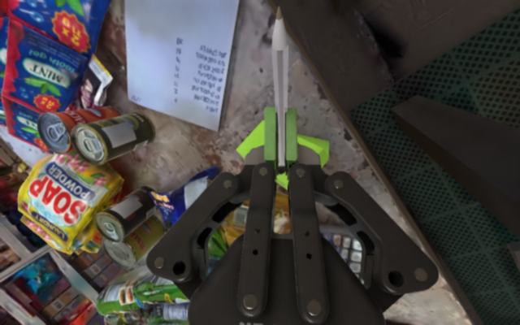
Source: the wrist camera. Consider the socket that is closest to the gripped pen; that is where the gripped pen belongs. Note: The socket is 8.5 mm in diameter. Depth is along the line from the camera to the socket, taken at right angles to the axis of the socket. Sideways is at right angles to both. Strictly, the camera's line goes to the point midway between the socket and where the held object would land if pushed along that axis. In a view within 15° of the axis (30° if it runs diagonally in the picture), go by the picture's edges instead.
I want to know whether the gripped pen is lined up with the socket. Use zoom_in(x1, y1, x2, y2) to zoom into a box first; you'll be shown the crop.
zoom_in(230, 100, 330, 200)
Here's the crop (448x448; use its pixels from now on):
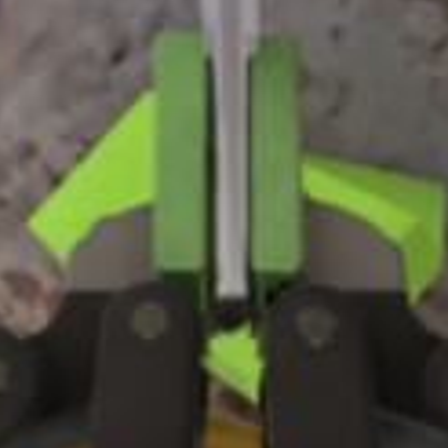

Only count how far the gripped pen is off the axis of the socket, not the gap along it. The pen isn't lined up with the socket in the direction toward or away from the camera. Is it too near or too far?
Too far

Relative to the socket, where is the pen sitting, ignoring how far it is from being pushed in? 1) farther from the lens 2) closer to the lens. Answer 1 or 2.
1

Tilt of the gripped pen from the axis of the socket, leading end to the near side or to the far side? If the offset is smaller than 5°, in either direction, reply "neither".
Far side

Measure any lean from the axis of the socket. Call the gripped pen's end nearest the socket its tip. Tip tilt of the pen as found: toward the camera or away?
As found, the tip is tilted 19° away from the camera.

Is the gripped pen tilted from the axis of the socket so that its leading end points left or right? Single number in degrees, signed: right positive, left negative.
-12

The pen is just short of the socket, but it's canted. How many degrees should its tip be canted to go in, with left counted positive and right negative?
-12°

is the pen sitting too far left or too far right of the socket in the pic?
too far right

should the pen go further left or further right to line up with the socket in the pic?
further left

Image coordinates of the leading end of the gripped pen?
(237, 283)

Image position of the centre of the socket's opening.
(230, 313)

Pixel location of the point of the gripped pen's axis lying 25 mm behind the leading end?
(235, 230)

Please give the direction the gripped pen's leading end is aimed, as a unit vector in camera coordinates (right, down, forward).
[0.11, 0.40, 0.91]

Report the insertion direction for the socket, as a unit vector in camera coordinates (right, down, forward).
[0.43, 0.52, 0.74]

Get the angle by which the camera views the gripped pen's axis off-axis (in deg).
23

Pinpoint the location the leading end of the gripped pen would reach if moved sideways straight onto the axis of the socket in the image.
(228, 309)

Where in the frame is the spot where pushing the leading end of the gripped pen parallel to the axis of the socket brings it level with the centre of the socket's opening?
(239, 286)
